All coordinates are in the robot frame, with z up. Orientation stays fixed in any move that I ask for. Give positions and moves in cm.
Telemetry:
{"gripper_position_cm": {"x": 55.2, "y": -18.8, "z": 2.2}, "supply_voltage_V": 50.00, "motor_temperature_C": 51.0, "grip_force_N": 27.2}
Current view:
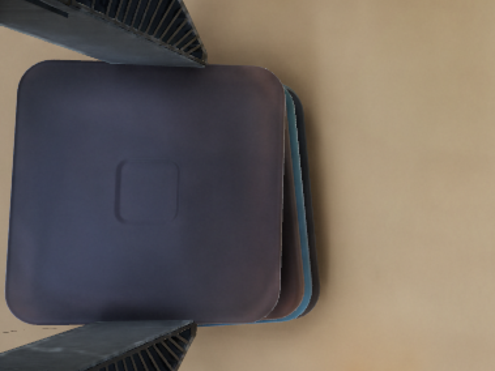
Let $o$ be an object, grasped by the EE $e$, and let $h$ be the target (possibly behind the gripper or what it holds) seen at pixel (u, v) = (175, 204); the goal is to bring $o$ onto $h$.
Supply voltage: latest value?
50.00 V
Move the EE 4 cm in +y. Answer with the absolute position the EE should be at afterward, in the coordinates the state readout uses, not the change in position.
{"x": 55.2, "y": -14.8, "z": 2.2}
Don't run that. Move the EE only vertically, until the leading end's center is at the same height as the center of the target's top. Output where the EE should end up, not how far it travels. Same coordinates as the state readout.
{"x": 55.2, "y": -18.8, "z": 1.0}
